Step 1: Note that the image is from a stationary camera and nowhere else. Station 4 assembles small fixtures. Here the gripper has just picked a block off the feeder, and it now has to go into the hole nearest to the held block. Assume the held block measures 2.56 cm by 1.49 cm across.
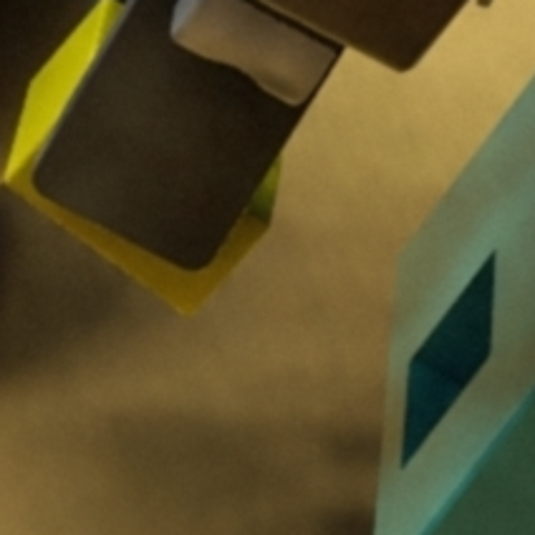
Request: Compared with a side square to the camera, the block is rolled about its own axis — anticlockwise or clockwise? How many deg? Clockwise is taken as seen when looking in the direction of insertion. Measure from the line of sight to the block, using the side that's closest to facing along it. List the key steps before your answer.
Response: Across its leading end, its midline runs from (200, 267) to (281, 176)
Square to the camera, that would run from (201, 276) to (280, 168)
So it's rolled about 25° clockwise
Answer: Clockwise, 25°

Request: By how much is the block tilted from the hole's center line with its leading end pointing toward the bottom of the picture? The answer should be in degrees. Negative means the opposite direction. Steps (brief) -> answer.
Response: Leading end at (240, 222)
20 mm back along its center line: (98, 117)
If it were straight, that would be at (90, 128)
The difference has a component of 12.9 px toward the top of the picture
At about 9.01 px/mm, that's 12.9 / 9.01 = 1.4 mm
Its back end leans asin(1.4 / 20) = 4° that way, so its leading end points toward the bottom of the picture
Answer: 4

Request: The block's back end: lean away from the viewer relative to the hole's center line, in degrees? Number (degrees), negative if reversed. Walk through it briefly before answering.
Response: Leading end at (240, 222)
20 mm back along its center line: (98, 117)
If it were straight, that would be at (90, 128)
The difference has a component of 0.9 px toward the viewer
At about 1.42 px/mm, that's 0.9 / 1.42 = 0.6 mm
Its back end leans asin(0.6 / 20) = 2° that way, so its leading end points away from the viewer
Answer: -2

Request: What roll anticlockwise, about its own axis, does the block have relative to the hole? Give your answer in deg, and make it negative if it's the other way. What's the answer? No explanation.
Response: -3

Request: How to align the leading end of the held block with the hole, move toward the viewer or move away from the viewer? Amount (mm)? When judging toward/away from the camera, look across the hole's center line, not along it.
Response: Toward, 7.8 mm

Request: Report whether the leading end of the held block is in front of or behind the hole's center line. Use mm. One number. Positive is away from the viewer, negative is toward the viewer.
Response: 7.8

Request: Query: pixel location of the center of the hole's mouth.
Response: (448, 358)

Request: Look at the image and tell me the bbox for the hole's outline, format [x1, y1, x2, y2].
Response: [400, 246, 496, 473]

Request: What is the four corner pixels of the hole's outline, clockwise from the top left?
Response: (496, 246), (490, 355), (400, 473), (408, 361)

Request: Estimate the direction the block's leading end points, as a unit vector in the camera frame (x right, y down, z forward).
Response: [0.78, 0.57, 0.26]

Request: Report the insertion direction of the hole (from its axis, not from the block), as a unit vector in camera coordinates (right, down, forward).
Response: [0.83, 0.51, 0.24]

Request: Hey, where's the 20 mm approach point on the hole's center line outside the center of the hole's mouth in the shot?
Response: (299, 265)

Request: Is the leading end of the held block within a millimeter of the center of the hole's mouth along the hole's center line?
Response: No

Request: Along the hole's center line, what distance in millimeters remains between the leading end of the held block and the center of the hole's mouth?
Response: 26.7 mm

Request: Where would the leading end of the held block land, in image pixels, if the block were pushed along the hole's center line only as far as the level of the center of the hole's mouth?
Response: (438, 346)
